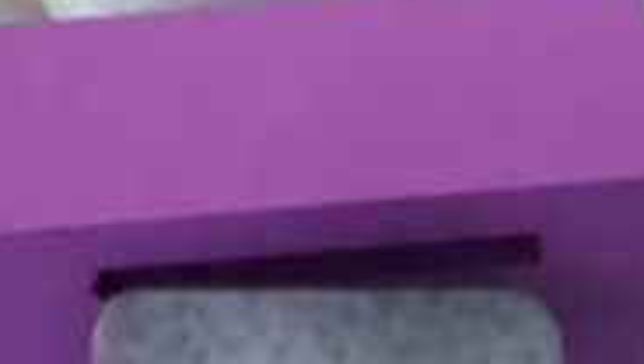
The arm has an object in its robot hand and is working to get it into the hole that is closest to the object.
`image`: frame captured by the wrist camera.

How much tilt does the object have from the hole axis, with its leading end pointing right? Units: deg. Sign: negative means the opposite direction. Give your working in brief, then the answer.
Leading end at (323, 283)
10 mm back along its center line: (324, 361)
If it were straight, that would be at (330, 354)
The difference has a component of 6.5 px left
At about 7.89 px/mm, that's 6.5 / 7.89 = 0.8 mm
Its back end leans asin(0.8 / 10) = 5° that way, so its leading end points right
So: +5

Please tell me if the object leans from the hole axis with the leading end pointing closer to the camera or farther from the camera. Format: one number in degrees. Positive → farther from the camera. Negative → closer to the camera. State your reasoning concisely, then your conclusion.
If it were straight, the object would be seen about 59° from end-on
It's seen about 70° from end-on
Its back end leans 70 - 59 = 11° farther from the camera, so its leading end points closer to the camera
So: -11

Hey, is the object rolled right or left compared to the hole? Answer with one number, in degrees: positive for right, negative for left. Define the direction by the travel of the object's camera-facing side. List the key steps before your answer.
Across its leading end, its midline runs from (117, 284) to (532, 282)
Matched to the hole, that would run from (117, 285) to (533, 281)
So it's rolled about 1° right
So: +1
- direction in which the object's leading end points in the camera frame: [0.01, -0.77, 0.63]
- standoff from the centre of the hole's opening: 2.5 mm
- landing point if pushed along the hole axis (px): (321, 266)
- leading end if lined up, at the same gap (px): (323, 283)
